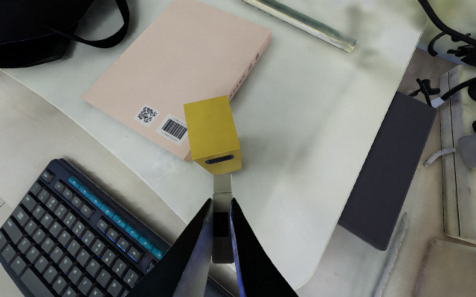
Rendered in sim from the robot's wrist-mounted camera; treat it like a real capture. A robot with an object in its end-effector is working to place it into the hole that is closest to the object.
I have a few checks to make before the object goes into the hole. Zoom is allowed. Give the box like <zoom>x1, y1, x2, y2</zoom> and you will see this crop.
<zoom>140, 120, 280, 260</zoom>
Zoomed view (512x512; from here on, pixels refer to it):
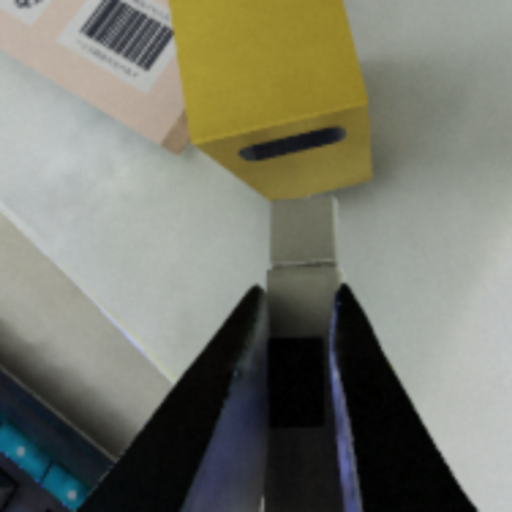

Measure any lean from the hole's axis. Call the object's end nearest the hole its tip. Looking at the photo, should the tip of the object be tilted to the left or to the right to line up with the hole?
To the left.

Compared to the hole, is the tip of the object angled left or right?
Right.

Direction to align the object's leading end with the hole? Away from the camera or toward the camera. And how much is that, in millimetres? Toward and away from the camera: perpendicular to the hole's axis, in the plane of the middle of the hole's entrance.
Hard to tell from this view: somewhere between 3.0 mm away and 13.0 mm away. I'd look again from closer, or from another side.

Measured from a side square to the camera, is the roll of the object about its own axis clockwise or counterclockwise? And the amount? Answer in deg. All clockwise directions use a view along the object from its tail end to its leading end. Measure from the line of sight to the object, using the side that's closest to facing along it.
Counterclockwise, 14 degrees

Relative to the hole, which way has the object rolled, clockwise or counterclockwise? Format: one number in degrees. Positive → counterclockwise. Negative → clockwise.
7

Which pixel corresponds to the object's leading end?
(304, 199)

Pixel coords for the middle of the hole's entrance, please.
(293, 144)

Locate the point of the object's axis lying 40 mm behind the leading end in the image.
(307, 437)

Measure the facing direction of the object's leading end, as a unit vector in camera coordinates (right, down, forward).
[-0.04, -0.94, 0.33]

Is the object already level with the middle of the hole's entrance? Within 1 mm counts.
No

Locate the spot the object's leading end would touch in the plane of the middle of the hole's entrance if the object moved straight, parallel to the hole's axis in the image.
(291, 138)

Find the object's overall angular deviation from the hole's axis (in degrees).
11 degrees
